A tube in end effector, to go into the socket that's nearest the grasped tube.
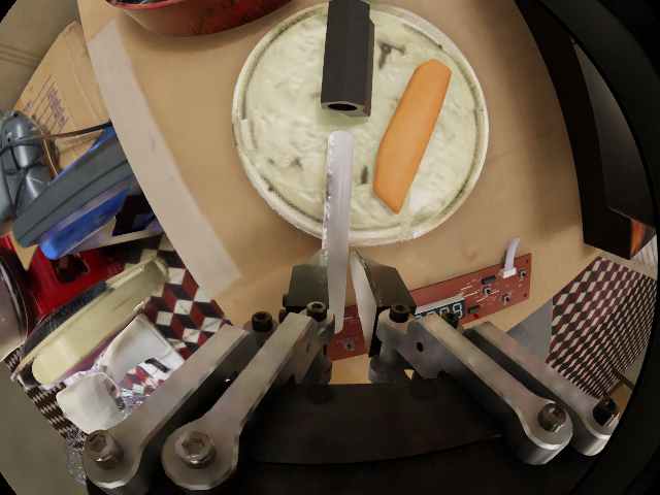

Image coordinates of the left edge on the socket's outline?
[327, 106]
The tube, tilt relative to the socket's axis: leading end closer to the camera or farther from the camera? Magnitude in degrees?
11° farther
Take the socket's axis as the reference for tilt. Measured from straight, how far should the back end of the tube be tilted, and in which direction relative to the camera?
11°, away from the camera
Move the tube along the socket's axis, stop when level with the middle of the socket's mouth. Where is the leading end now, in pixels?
[343, 110]
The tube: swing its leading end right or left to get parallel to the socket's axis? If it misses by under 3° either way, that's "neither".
neither
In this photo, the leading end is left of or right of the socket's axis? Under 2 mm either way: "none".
none
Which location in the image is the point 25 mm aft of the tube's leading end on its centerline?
[339, 181]
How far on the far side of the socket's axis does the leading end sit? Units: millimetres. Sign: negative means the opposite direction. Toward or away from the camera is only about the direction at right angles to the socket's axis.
5.8
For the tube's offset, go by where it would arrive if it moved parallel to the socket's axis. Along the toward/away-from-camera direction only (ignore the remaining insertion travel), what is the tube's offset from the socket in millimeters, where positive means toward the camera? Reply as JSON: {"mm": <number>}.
{"mm": -5.8}
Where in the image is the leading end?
[341, 134]
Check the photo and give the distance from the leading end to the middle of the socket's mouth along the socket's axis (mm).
12.7
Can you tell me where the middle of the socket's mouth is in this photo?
[342, 107]
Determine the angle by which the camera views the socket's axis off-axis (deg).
76
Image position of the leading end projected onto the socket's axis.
[340, 132]
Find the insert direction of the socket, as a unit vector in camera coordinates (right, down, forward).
[0.07, -0.96, -0.26]
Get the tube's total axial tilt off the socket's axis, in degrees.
11
